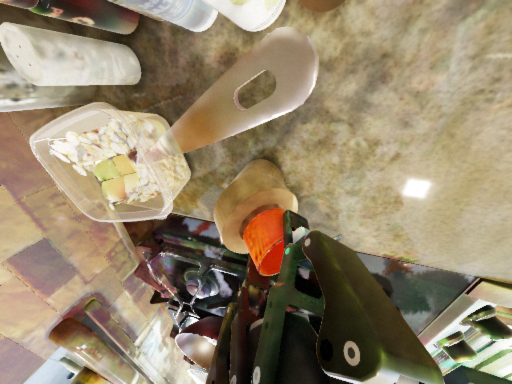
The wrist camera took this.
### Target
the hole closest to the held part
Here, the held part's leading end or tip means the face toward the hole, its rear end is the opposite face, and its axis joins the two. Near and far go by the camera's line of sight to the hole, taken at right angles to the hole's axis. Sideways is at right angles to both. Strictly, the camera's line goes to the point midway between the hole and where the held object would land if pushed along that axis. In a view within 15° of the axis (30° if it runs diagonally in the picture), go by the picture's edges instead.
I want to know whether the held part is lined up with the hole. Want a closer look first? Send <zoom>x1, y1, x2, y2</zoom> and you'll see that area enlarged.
<zoom>190, 160, 290, 260</zoom>
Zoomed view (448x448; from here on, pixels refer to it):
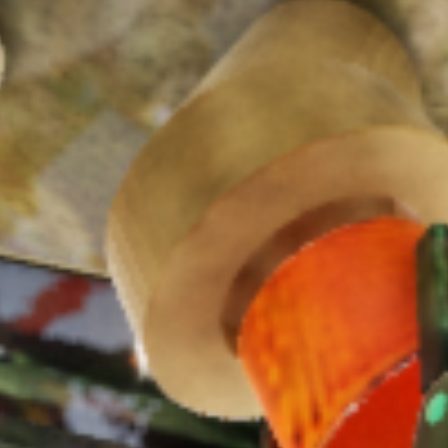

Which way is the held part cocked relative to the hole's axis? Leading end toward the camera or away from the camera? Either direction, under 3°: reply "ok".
ok

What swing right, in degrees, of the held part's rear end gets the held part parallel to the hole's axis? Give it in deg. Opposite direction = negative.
0

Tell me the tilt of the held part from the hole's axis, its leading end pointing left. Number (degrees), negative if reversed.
0

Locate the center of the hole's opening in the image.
(328, 287)

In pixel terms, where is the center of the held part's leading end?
(340, 302)

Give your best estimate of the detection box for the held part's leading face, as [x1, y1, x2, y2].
[236, 212, 435, 382]

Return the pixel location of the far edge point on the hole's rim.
(364, 339)

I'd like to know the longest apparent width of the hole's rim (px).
231 px

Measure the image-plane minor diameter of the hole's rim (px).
139 px

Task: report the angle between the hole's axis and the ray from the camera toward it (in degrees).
54°

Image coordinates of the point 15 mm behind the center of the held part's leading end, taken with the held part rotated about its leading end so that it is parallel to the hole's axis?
(375, 352)

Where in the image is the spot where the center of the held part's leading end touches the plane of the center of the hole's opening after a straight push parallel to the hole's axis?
(325, 281)
